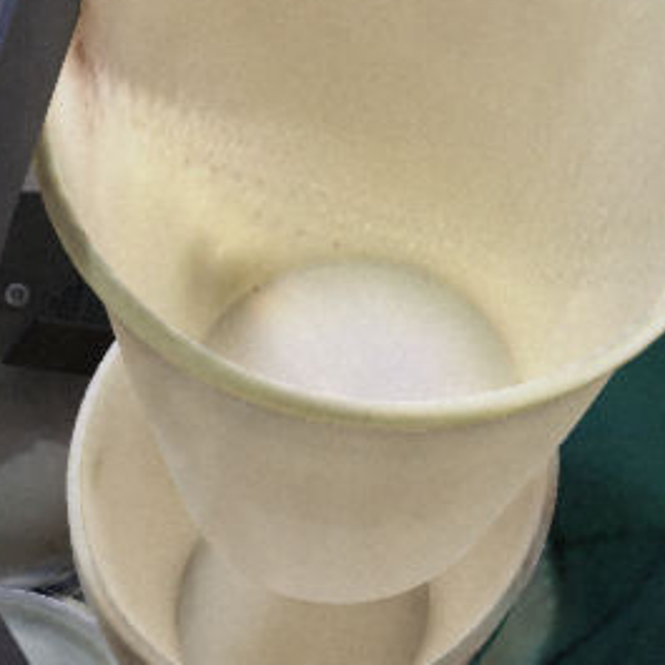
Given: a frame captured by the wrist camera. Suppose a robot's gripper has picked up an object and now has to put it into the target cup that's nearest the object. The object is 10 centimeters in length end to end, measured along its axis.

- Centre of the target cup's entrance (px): [320, 453]
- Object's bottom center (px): [348, 428]
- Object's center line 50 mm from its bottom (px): [373, 278]
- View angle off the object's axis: 22°
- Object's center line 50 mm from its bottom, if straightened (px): [370, 298]
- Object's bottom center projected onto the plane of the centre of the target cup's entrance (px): [339, 483]
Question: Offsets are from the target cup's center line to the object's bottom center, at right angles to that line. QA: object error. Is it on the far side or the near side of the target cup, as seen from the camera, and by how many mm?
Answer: Near side, 4.5 mm
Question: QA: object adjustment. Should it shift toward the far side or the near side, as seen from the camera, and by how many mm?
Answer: Far side, 4.5 mm
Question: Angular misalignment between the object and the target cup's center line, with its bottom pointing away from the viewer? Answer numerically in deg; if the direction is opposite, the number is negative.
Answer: -3
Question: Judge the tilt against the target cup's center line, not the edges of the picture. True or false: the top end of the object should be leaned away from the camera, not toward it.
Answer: False
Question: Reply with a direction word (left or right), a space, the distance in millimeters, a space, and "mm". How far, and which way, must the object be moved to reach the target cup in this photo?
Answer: left 3.9 mm
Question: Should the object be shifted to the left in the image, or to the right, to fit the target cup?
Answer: It should be shifted to the left.
